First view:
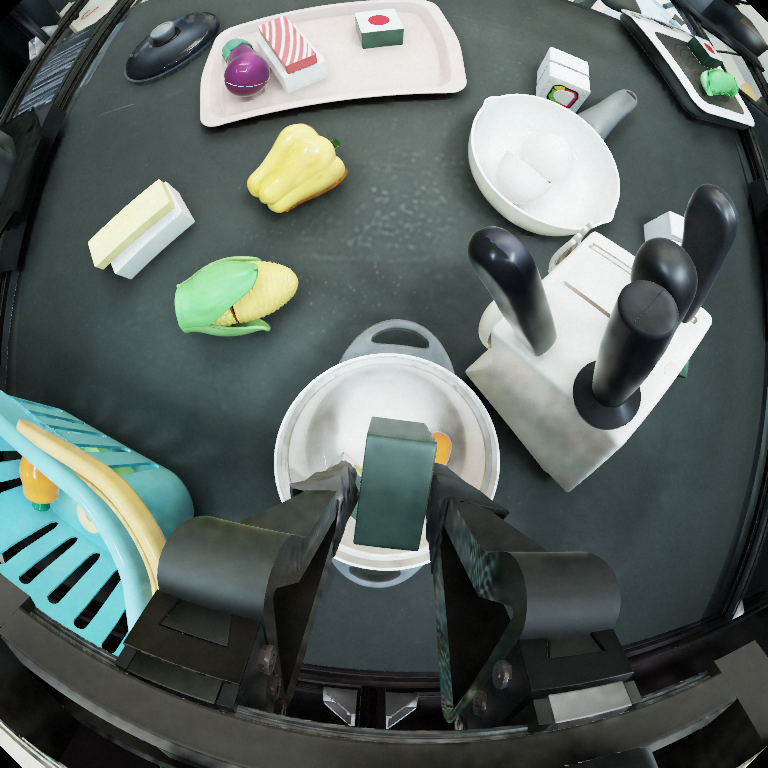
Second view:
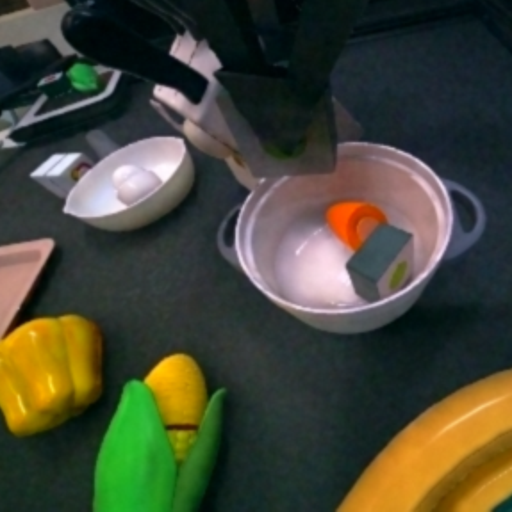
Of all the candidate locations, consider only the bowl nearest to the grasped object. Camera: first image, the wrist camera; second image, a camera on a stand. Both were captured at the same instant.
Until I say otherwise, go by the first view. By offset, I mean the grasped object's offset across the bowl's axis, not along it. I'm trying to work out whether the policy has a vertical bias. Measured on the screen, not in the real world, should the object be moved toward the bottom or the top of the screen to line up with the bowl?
Bottom
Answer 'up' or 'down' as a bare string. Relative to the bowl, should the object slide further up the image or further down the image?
down
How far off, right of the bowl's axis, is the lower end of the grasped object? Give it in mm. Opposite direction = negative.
1.3
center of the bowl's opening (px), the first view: (387, 470)
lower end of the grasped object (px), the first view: (391, 463)
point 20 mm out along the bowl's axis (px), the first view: (387, 482)
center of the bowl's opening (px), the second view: (336, 208)
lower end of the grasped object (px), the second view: (297, 160)
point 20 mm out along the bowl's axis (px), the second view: (330, 182)
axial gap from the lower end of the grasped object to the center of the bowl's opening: 35.4 mm
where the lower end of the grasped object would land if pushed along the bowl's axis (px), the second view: (313, 210)
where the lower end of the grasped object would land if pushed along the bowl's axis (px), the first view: (390, 445)
